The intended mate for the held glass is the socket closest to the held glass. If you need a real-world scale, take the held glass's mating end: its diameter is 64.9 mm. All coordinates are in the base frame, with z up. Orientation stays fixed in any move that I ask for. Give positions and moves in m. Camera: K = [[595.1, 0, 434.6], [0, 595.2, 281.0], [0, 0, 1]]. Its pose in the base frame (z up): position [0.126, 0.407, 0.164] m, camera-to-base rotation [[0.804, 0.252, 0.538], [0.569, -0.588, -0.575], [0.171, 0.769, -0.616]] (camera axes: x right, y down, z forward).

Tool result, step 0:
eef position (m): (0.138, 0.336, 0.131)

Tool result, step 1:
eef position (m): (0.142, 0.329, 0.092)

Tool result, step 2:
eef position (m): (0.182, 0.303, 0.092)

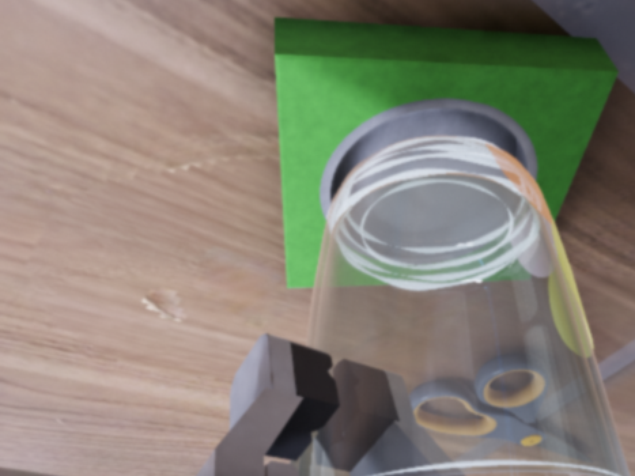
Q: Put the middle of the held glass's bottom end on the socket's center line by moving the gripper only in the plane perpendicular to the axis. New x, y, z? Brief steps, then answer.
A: Now at (0.182, 0.303, 0.092)
Move by (0.006, -0.008, 0.000)
x: 0.182 + 0.006 = 0.188
y: 0.303 - 0.008 = 0.295
z: 0.092 + 0.000 = 0.092
Answer: (0.188, 0.295, 0.092)
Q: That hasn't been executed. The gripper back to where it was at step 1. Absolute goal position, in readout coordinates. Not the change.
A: (0.142, 0.329, 0.092)
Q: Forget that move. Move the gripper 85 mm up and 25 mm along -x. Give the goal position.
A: (0.157, 0.303, 0.177)
